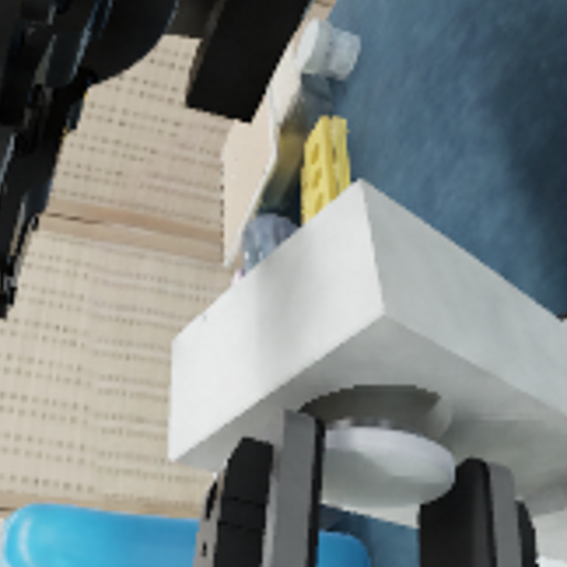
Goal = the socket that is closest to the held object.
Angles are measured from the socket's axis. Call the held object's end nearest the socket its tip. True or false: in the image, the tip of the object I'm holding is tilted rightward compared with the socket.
True
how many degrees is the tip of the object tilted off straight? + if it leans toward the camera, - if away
+3.8°
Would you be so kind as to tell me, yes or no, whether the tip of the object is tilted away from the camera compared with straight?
No
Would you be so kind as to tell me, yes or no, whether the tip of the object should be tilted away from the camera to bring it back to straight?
Yes
